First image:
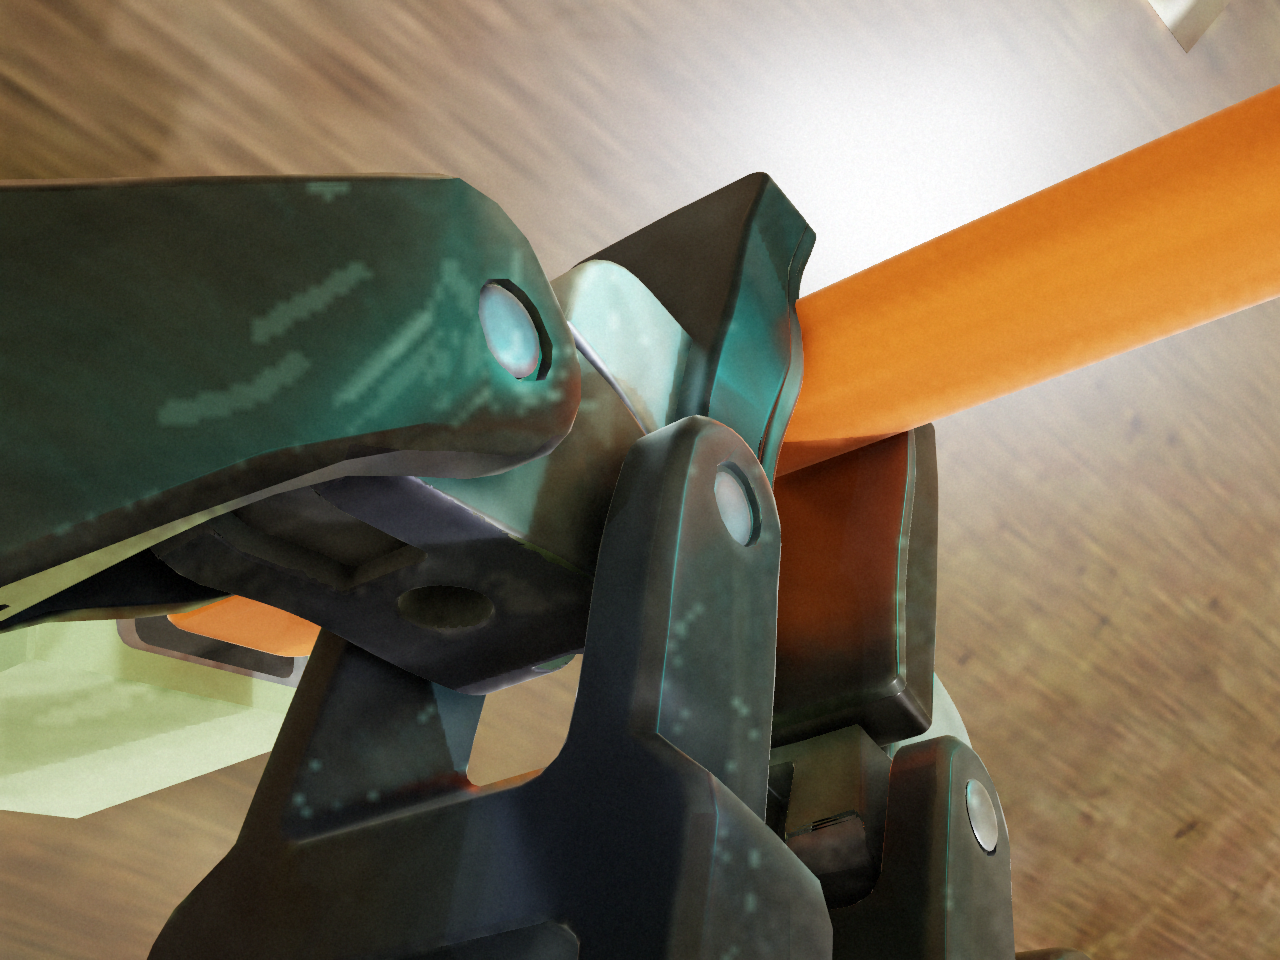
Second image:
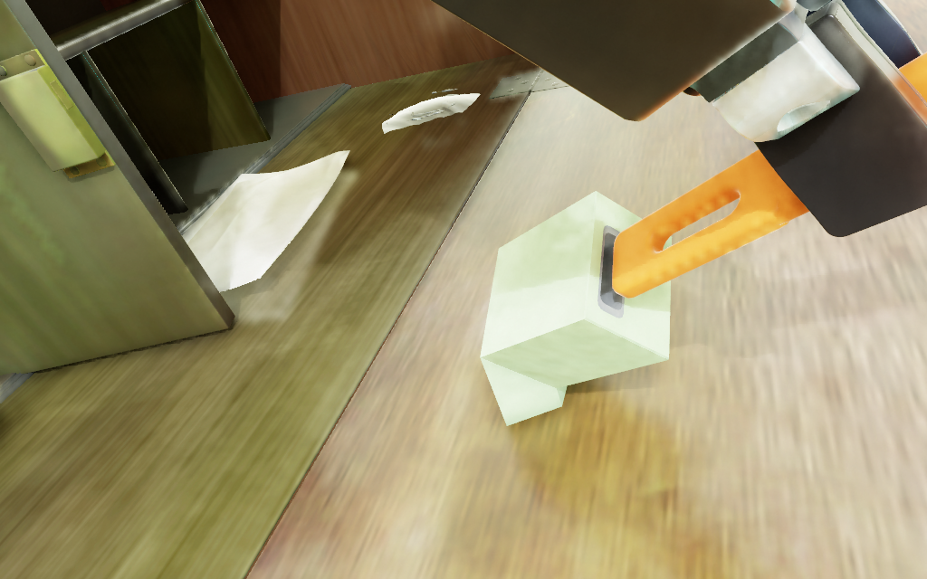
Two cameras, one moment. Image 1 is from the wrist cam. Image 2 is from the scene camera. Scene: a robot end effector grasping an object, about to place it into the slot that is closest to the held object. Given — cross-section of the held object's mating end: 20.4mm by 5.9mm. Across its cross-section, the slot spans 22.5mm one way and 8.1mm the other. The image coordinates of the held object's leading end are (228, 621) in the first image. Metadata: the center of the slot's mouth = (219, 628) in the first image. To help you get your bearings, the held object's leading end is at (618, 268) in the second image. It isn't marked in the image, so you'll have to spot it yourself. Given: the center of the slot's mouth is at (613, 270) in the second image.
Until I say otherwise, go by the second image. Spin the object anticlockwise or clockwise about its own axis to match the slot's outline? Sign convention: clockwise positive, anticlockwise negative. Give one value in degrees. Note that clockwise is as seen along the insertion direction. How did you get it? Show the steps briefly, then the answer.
Across its leading end, its midline runs from (617, 297) to (619, 241)
Matched to the slot, that would run from (617, 297) to (618, 241)
So it's rolled about 1° clockwise
Answer: -1
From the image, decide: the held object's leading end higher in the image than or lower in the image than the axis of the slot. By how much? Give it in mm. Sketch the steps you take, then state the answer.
Leading end at (618, 268), slot at (613, 270)
Gap along the axis ≈ 1.6 mm
Pushed straight in, it lands at (613, 270)
Its miss has a component of 0.3 px toward the bottom of the picture
Scale that way ≈ 3.62 px/mm
Offset = 0.3 / 3.62 = 0.1 mm
Answer: Lower, 0.1 mm
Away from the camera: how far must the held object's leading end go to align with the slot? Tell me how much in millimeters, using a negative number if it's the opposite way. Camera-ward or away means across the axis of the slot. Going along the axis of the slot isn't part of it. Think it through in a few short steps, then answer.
The second image: leading end at (618, 268), slot at (613, 270)
The first image: leading end at (228, 621), slot at (219, 628)
Let g be the gap along the axis, d the offset away from the second image's camera, and s the offset downward in the second image
s ≈ 0.1 mm
In the second image it looks 1.4 mm out along the axis: 0.78 g + 0.63 d = 1.4
In the first image it looks -0.2 mm across the axis (down is positive): -0.99 d - 0.17 s = -0.2
Solving: g = 1.6 mm, d = 0.2 mm
Answer: -0.2
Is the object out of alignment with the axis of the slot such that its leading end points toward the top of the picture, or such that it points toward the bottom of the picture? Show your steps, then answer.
Leading end at (618, 268)
30 mm back along its center line: (708, 219)
If it were straight, that would be at (712, 227)
The difference has a component of 9.0 px toward the top of the picture
At about 4.23 px/mm, that's 9.0 / 4.23 = 2.1 mm
Its back end leans asin(2.1 / 30) = 4° that way, so its leading end points toward the bottom of the picture
Answer: Down
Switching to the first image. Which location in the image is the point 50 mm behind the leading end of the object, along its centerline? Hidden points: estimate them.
(581, 477)
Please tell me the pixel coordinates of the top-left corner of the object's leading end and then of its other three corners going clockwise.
(160, 576), (293, 615), (292, 663), (156, 628)
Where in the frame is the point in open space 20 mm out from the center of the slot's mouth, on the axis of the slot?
(351, 573)
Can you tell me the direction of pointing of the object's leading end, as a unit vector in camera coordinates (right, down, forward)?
[-0.81, 0.32, 0.49]
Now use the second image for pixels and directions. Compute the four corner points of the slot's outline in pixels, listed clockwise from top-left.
(605, 230), (625, 242), (621, 312), (599, 301)
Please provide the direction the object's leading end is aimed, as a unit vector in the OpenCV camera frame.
[-0.52, 0.36, 0.78]
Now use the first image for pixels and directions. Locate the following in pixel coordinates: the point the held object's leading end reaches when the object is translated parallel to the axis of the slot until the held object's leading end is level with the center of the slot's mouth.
(218, 626)
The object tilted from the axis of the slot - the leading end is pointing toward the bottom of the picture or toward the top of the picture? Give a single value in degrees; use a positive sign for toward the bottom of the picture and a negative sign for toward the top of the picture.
0
